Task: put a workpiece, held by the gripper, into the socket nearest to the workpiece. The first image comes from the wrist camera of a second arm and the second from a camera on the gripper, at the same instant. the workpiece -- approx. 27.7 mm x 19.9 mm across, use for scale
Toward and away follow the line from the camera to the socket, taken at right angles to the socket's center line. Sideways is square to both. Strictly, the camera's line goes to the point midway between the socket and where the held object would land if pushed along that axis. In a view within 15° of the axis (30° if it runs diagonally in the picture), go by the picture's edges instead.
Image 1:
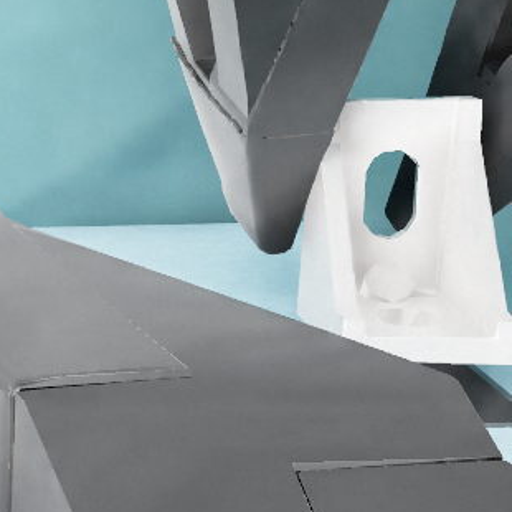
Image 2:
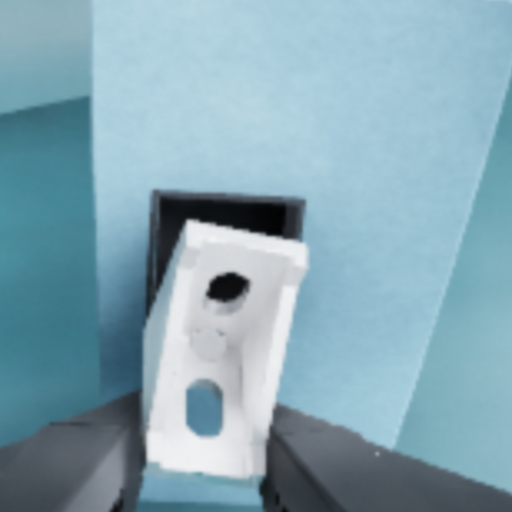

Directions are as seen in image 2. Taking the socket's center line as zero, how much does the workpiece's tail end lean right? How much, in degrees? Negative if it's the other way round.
0

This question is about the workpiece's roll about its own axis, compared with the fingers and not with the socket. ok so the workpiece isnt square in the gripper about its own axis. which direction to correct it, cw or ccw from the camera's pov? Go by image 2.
ccw

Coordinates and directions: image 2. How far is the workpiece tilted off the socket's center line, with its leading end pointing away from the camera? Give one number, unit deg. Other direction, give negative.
-8

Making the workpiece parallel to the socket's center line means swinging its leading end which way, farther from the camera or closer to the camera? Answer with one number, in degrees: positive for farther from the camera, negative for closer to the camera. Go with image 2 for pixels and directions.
+8

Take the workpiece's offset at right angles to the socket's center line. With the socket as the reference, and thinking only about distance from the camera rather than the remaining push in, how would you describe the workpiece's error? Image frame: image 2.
Closer to the camera than the target

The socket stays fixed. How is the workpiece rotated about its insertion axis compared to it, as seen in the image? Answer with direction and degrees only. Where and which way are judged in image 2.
clockwise 11 degrees

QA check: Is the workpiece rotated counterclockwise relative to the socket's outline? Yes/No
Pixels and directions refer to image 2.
No

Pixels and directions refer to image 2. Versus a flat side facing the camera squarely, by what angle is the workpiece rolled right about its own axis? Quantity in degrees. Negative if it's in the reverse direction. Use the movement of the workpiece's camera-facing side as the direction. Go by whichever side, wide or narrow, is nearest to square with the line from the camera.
+15

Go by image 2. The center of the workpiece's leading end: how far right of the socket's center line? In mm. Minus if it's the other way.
+0.2
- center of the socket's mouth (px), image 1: x=385, y=375
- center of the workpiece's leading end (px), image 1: x=401, y=337
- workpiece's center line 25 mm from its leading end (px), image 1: x=417, y=129
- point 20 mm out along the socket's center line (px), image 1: x=409, y=219
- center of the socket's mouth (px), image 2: x=221, y=274
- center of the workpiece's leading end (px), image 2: x=222, y=287
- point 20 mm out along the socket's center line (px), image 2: x=220, y=364
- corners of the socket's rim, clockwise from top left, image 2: x=153, y=196, x=303, y=205, x=281, y=341, x=150, y=335
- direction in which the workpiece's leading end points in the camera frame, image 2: [-0.02, -0.83, 0.56]
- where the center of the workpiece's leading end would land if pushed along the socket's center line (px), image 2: x=222, y=262
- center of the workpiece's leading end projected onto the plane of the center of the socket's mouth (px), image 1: x=394, y=383
